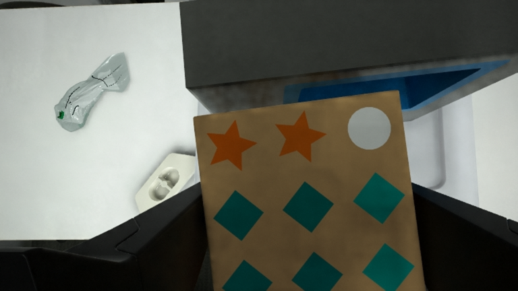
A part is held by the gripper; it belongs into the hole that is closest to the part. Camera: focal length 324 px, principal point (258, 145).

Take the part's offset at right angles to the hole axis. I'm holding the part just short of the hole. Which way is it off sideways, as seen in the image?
Left.
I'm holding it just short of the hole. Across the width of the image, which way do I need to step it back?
To the right.
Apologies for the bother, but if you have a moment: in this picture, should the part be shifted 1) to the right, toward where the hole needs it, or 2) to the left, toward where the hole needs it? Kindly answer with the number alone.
1
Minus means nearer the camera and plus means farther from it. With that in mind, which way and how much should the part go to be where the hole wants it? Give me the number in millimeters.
+26.0 mm
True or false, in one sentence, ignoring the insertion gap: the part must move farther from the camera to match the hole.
True, it must move farther from the camera.
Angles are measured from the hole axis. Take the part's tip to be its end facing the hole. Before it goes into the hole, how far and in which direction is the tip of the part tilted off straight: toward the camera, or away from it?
5.6° toward the camera
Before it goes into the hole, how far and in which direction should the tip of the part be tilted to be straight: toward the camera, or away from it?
5.6° away from the camera
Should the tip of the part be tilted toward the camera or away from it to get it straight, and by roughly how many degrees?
Away from the camera, 5.6°
